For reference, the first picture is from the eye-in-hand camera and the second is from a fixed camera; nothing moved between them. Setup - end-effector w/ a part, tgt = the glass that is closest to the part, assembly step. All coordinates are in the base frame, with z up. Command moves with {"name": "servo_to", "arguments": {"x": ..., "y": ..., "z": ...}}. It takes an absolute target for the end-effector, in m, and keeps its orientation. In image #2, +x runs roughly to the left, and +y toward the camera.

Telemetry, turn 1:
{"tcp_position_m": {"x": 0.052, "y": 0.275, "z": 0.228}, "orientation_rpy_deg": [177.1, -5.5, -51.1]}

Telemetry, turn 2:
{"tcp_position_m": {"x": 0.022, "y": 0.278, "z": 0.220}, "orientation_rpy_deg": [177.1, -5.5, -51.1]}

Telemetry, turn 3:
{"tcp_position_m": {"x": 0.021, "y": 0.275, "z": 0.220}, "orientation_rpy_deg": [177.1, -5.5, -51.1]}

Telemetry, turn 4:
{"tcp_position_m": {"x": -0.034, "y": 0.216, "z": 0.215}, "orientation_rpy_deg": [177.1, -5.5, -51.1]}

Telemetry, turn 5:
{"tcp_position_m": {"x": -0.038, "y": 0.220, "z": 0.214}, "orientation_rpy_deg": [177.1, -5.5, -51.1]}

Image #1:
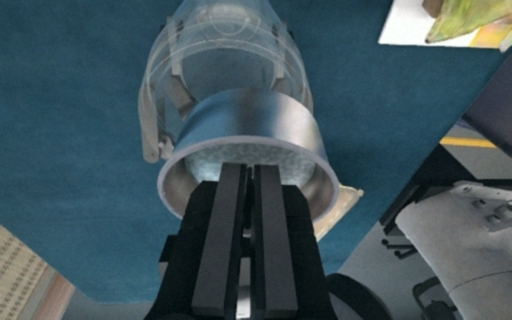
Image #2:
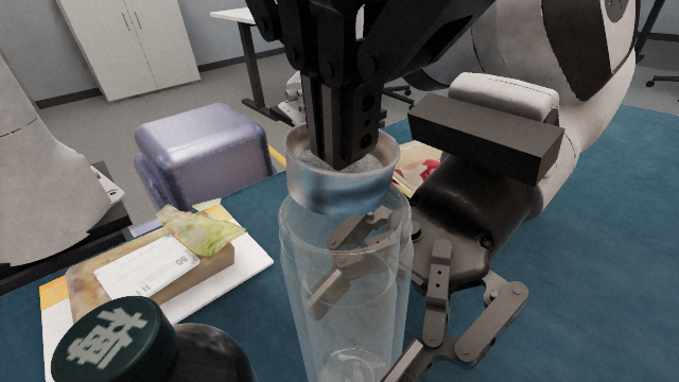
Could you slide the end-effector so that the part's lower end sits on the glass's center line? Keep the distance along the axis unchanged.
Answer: {"name": "servo_to", "arguments": {"x": -0.040, "y": 0.228, "z": 0.214}}

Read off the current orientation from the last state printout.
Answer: [177.1, -5.5, -51.1]

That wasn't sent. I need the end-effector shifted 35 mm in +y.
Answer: {"name": "servo_to", "arguments": {"x": -0.038, "y": 0.255, "z": 0.214}}
